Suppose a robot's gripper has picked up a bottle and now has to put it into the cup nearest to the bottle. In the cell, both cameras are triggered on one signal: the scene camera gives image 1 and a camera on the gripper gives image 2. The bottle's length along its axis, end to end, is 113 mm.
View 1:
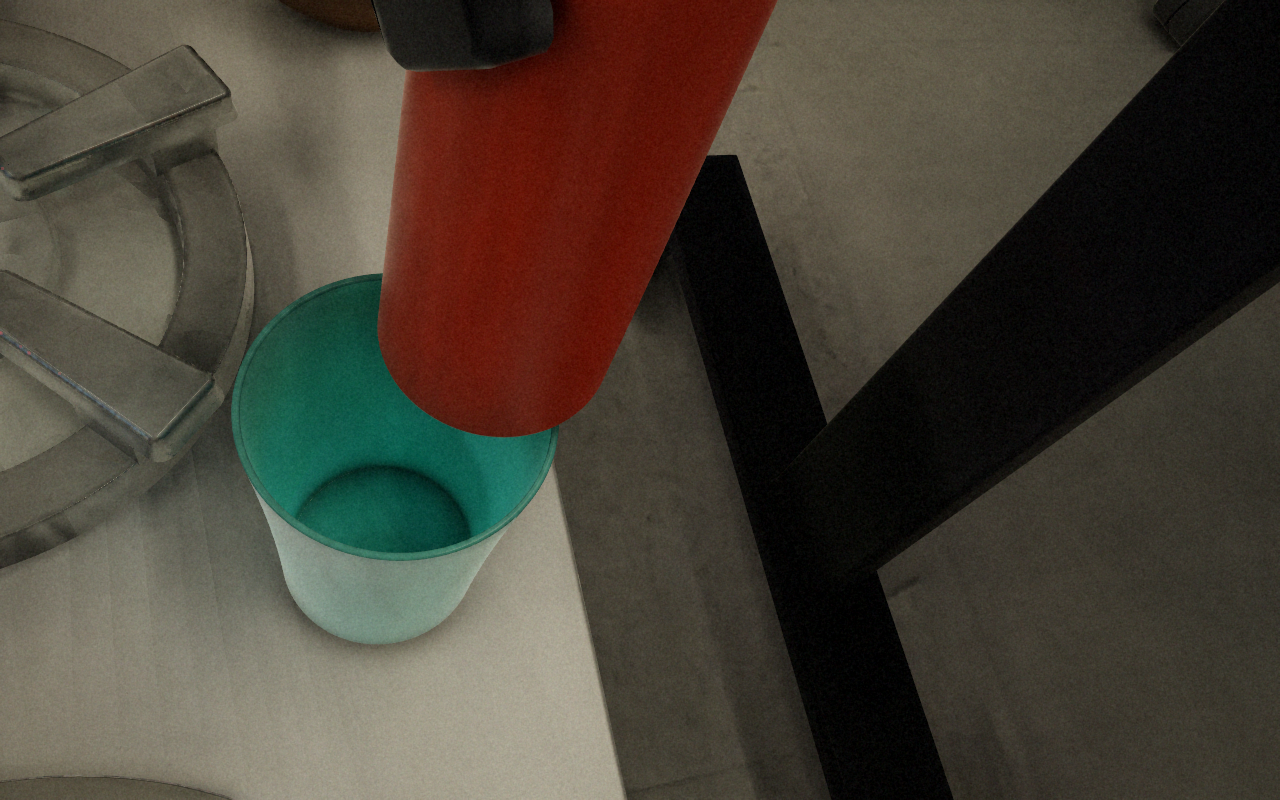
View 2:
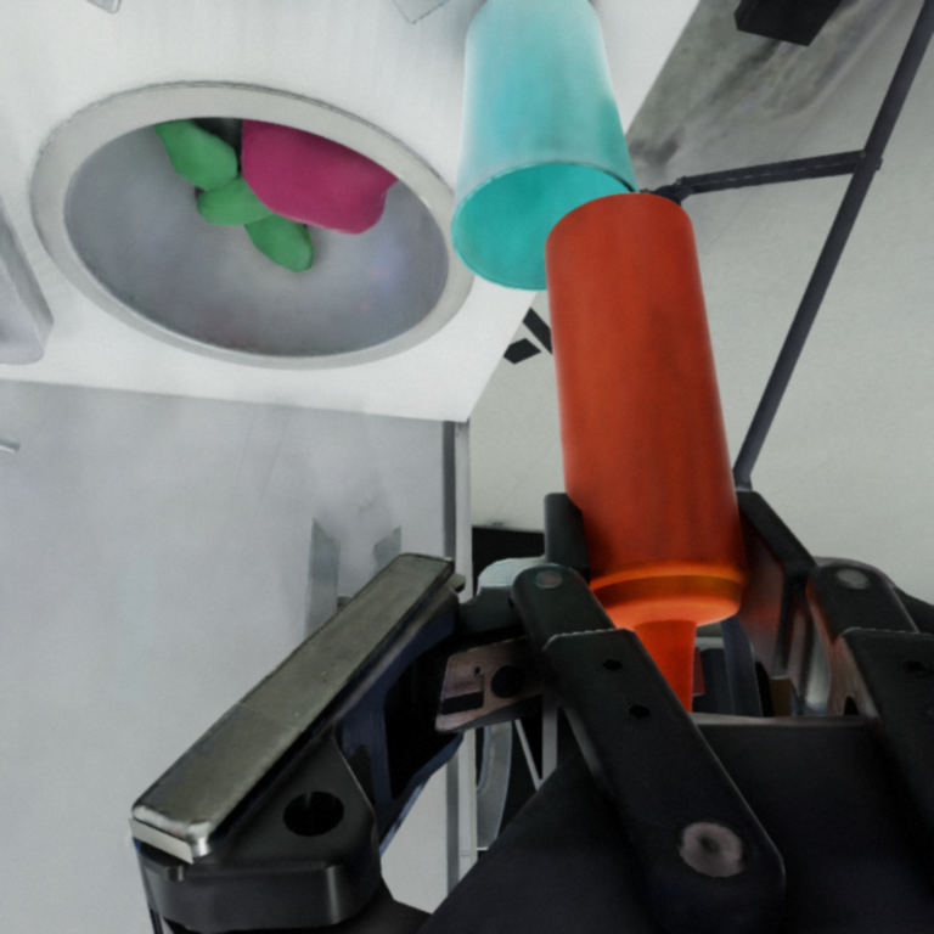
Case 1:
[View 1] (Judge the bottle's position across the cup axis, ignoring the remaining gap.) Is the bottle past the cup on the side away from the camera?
Yes
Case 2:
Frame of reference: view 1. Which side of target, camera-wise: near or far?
Far.
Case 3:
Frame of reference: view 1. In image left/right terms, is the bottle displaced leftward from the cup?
No
